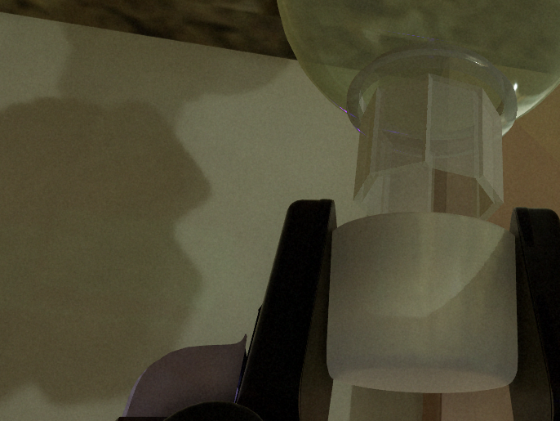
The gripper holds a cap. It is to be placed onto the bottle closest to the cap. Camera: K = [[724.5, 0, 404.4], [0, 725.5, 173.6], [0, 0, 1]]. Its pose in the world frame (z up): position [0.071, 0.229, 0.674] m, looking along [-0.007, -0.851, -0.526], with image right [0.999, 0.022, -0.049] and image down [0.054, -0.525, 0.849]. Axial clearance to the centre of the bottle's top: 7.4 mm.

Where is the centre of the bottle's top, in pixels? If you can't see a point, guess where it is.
[427, 201]
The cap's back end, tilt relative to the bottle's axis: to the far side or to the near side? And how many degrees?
far side, 8°
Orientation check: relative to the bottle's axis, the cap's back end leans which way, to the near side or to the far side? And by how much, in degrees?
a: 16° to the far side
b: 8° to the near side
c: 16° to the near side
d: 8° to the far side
d
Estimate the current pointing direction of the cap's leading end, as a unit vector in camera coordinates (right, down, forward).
[0.04, -0.91, 0.41]
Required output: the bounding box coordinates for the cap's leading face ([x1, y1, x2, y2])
[328, 210, 520, 273]
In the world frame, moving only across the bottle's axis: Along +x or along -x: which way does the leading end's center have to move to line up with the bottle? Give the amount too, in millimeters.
0 mm
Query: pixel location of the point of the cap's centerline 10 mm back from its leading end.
[421, 313]
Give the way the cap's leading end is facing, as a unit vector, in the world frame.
[-0.02, 0.13, -0.99]
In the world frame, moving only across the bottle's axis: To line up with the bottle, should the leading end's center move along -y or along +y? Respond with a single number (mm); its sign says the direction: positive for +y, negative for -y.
0
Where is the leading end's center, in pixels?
[423, 245]
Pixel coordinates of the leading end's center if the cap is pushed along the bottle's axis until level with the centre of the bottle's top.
[425, 201]
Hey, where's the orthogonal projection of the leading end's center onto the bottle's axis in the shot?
[426, 246]
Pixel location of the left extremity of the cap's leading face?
[328, 242]
